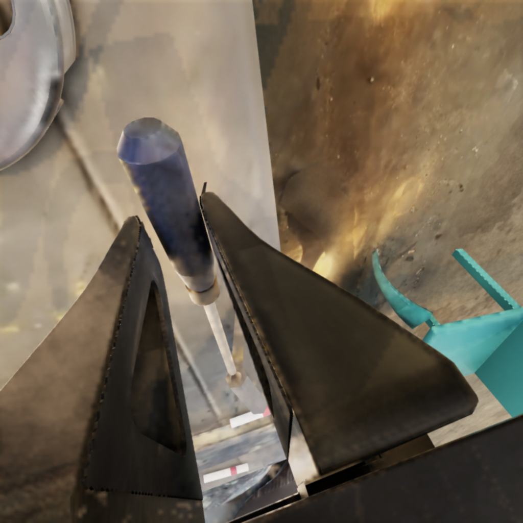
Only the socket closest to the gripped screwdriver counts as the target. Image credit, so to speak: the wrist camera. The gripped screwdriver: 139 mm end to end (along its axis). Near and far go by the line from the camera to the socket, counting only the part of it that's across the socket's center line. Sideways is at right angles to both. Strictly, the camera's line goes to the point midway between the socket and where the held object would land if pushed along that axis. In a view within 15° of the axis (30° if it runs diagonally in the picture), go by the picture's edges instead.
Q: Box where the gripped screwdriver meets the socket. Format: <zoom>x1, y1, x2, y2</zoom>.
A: <zoom>180, 330, 280, 430</zoom>
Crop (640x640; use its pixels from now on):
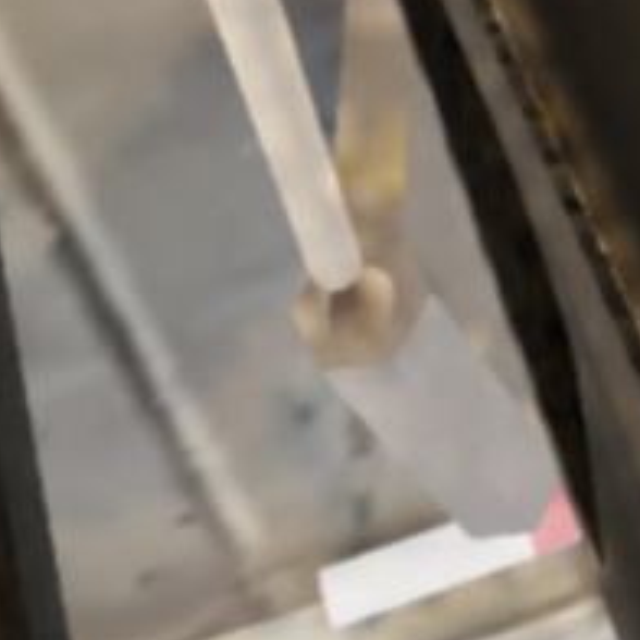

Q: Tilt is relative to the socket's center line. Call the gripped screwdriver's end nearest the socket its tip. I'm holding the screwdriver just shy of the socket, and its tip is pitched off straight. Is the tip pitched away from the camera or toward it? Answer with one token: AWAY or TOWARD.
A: AWAY

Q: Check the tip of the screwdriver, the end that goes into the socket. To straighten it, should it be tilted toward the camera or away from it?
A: Toward the camera

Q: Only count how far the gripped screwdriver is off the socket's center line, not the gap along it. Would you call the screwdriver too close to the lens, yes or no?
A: Yes

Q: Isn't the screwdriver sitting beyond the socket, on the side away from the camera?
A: No

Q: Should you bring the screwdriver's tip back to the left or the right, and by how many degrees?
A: The right, 7°

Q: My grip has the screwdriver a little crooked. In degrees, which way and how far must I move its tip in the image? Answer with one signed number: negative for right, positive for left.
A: -7°

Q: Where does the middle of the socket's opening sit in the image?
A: (361, 302)

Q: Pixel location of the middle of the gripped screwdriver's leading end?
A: (336, 266)

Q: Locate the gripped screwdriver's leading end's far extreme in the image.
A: (321, 246)

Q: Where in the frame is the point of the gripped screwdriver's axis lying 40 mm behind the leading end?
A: (260, 58)

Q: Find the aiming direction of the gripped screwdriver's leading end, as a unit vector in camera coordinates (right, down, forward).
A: [0.06, 0.62, 0.78]

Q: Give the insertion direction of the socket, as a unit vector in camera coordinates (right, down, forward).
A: [0.29, 0.66, 0.69]

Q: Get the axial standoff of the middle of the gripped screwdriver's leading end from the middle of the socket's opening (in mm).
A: 11 mm

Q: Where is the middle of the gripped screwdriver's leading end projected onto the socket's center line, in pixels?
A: (316, 248)

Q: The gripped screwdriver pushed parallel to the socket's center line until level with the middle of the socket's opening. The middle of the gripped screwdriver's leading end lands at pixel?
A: (380, 320)

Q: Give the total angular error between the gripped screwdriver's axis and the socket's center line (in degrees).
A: 14 degrees
